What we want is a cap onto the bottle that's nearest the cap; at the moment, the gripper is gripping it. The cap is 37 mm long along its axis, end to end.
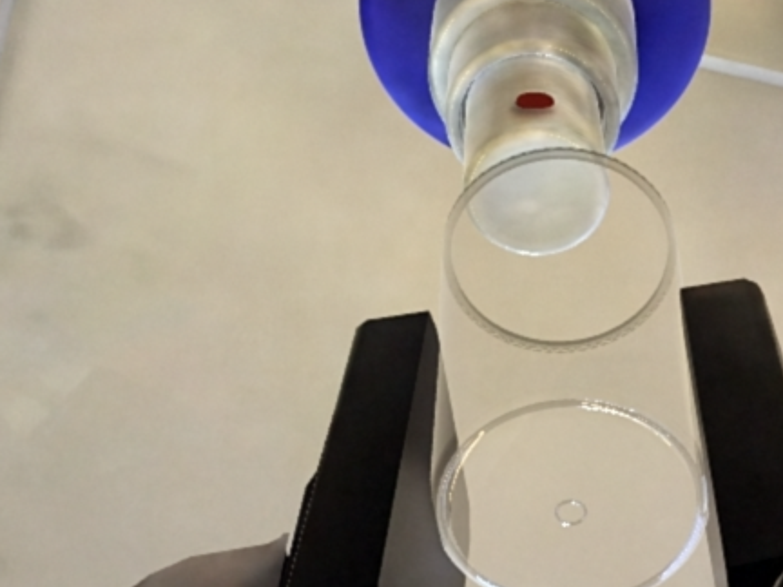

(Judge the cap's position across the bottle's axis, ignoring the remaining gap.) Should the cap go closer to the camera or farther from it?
Farther
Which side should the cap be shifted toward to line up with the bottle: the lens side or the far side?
the far side
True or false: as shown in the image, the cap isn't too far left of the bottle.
True
